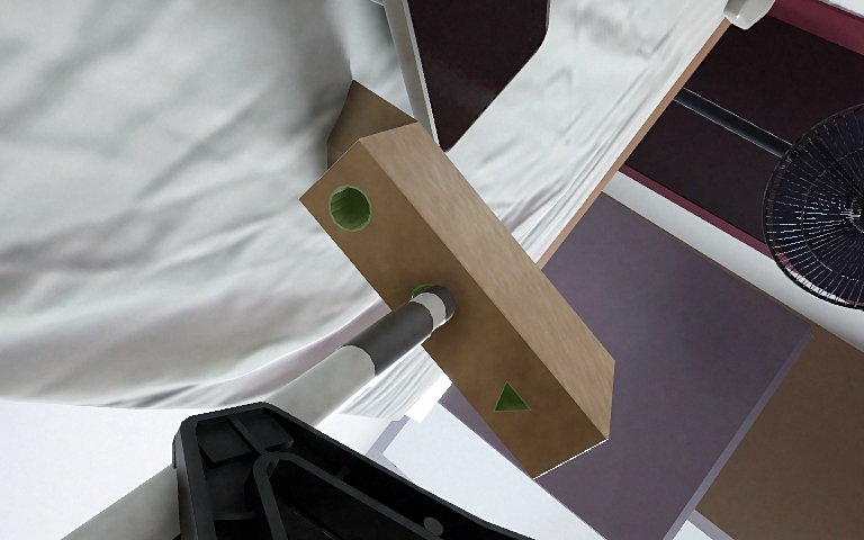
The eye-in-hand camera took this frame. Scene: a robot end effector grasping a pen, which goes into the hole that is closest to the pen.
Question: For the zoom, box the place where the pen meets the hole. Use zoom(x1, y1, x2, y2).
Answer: zoom(370, 240, 500, 370)
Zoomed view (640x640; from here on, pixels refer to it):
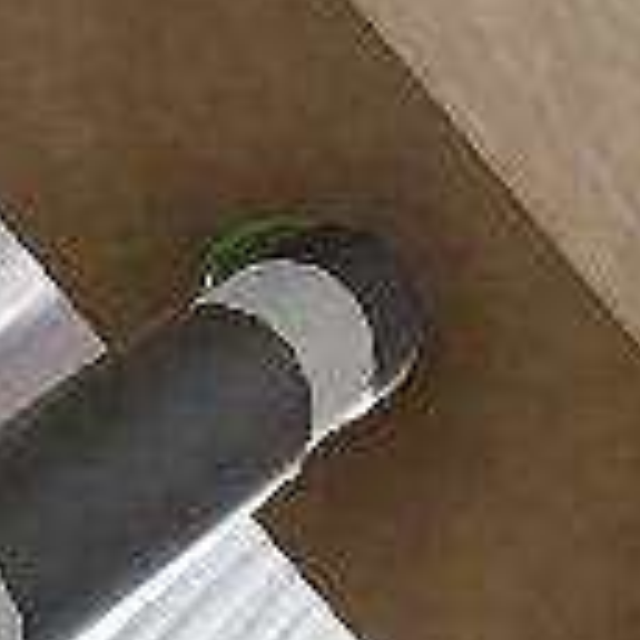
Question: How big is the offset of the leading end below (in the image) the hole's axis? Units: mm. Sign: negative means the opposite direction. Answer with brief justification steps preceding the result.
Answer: Leading end at [339, 308], hole at [300, 324]
Gap along the axis ≈ 2.8 mm
Pushed straight in, it lands at [354, 289]
Its miss has a component of 40.6 px up in the image
Scale that way ≈ 17.31 px/mm
Offset = 40.6 / 17.31 = 2.3 mm
So: -2.3
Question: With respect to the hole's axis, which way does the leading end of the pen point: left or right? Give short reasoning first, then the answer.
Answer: Leading end at [339, 308]
30 mm back along its center line: [100, 491]
If it were straight, that would be at [138, 550]
The difference has a component of 38.4 px left
At about 21.79 px/mm, that's 38.4 / 21.79 = 1.8 mm
Its tail end leans asin(1.8 / 30) = 3° that way, so its leading end points right
So: right
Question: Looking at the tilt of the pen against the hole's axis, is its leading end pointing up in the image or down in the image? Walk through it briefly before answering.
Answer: Leading end at [339, 308]
30 mm back along its center line: [100, 491]
If it were straight, that would be at [138, 550]
The difference has a component of 52.3 px up in the image
At about 20.76 px/mm, that's 52.3 / 20.76 = 2.5 mm
Its tail end leans asin(2.5 / 30) = 5° that way, so its leading end points down in the image
So: down
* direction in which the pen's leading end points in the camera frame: [0.35, -0.22, 0.91]
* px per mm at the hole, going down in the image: 17.2
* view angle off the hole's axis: 28°
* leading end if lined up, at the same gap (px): [284, 343]
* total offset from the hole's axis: 3.8 mm
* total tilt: 6°
